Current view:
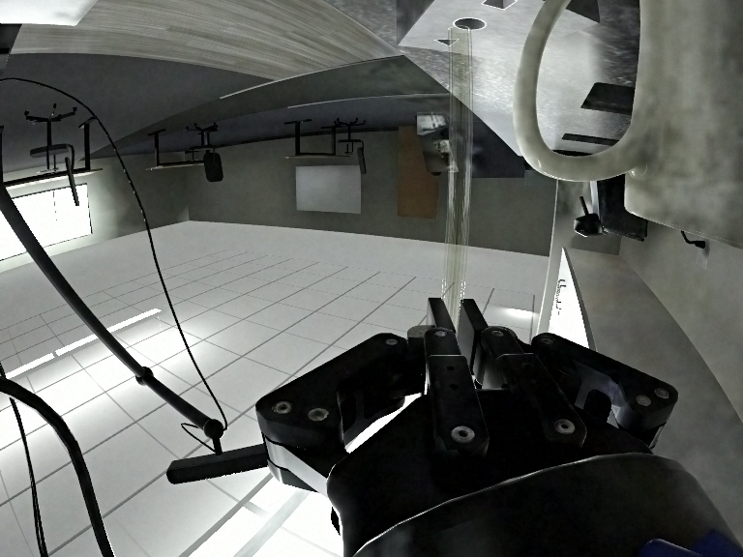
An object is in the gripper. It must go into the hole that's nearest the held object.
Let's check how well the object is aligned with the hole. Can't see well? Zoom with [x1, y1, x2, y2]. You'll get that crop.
[400, 10, 510, 120]
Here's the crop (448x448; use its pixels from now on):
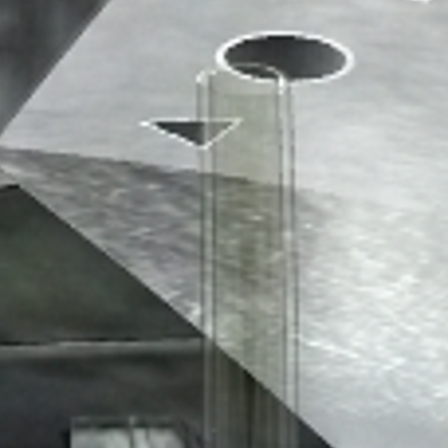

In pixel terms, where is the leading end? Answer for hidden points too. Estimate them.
[243, 79]

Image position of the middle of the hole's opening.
[285, 59]

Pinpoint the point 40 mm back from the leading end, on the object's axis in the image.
[249, 412]

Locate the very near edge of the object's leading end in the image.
[242, 61]

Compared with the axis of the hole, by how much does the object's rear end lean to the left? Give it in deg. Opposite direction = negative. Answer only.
0
